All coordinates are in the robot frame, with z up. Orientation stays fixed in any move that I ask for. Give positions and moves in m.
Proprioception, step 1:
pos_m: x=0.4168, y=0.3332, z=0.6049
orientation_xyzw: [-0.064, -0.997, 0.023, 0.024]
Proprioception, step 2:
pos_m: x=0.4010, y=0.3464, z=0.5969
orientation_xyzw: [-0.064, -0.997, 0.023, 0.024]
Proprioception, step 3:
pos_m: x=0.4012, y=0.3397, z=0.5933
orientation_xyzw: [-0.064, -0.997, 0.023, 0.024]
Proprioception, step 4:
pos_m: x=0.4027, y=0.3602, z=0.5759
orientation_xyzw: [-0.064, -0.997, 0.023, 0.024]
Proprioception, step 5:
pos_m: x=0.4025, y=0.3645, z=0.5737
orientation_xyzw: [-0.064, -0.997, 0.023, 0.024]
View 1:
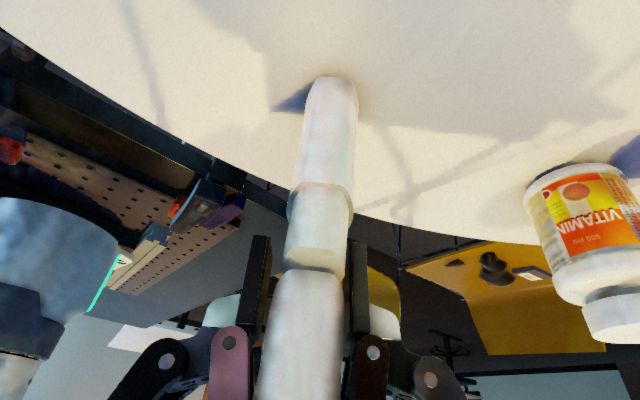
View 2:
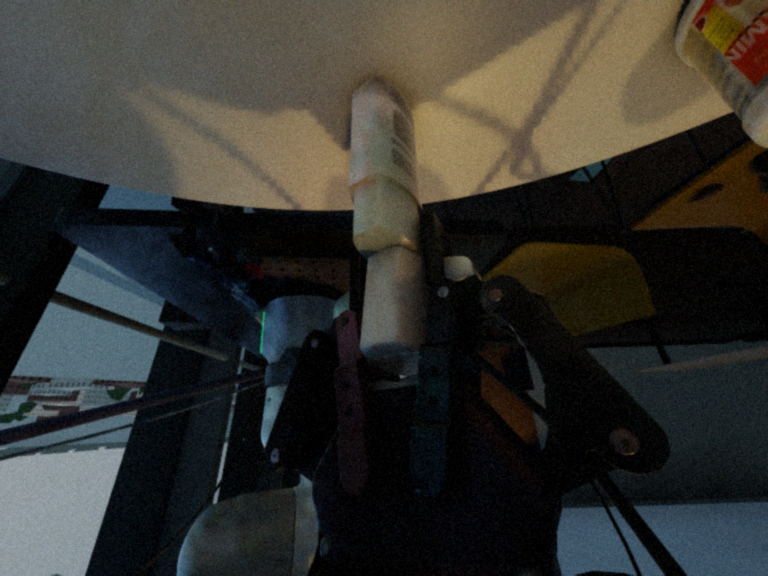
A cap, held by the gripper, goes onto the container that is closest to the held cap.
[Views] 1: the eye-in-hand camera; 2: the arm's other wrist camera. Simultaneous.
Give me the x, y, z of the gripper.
x=0.4025, y=0.3645, z=0.5737
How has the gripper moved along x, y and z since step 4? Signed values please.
x=-0.0002, y=0.0043, z=-0.0022
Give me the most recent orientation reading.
[-0.064, -0.997, 0.023, 0.024]
